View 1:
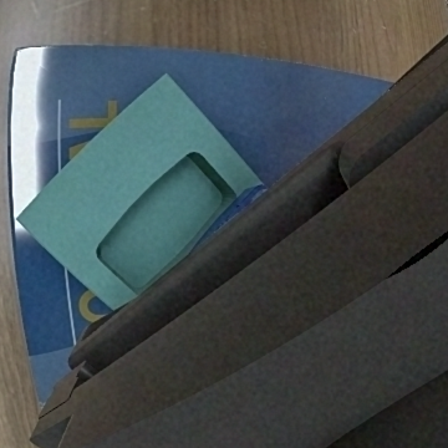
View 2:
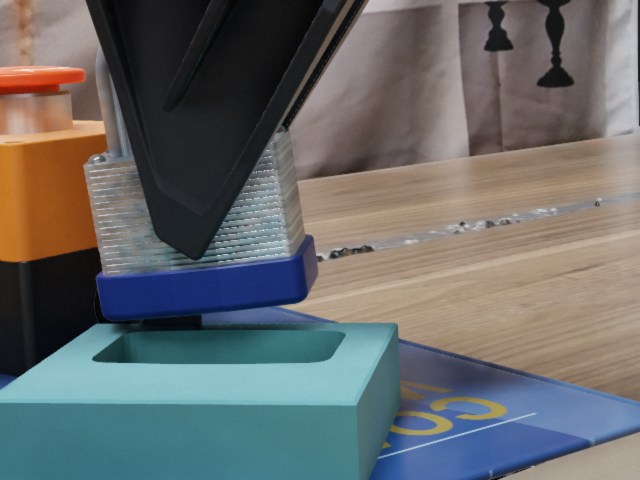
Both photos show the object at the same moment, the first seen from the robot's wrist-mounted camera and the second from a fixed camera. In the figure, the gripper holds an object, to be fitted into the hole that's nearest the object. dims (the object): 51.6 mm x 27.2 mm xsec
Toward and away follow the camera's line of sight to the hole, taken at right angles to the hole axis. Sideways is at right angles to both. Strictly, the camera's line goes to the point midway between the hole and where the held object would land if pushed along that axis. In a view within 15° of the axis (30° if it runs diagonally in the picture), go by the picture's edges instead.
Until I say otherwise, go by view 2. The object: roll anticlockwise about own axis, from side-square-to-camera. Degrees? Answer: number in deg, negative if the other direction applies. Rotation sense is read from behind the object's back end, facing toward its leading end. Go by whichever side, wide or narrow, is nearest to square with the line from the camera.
-15

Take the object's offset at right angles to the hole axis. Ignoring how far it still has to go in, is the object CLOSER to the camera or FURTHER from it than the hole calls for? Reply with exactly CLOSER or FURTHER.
FURTHER

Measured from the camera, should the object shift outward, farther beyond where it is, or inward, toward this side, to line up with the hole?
Inward

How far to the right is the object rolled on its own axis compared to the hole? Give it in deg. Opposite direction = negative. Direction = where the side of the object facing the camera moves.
2

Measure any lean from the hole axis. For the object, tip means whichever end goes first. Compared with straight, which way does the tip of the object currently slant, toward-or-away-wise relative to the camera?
Away from the camera

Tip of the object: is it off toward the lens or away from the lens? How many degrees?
Away from the lens, 3°
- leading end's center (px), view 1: (229, 254)
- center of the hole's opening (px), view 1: (169, 224)
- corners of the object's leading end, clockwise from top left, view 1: (246, 182), (289, 227), (213, 326), (161, 283)
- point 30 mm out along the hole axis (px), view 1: (193, 233)
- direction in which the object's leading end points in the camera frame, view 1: [-0.39, 0.01, 0.92]
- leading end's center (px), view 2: (213, 300)
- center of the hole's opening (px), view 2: (221, 346)
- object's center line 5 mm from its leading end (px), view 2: (210, 281)
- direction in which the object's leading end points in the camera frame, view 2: [0.14, 0.96, 0.22]
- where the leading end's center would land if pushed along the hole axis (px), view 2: (214, 321)
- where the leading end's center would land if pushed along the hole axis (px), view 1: (224, 251)
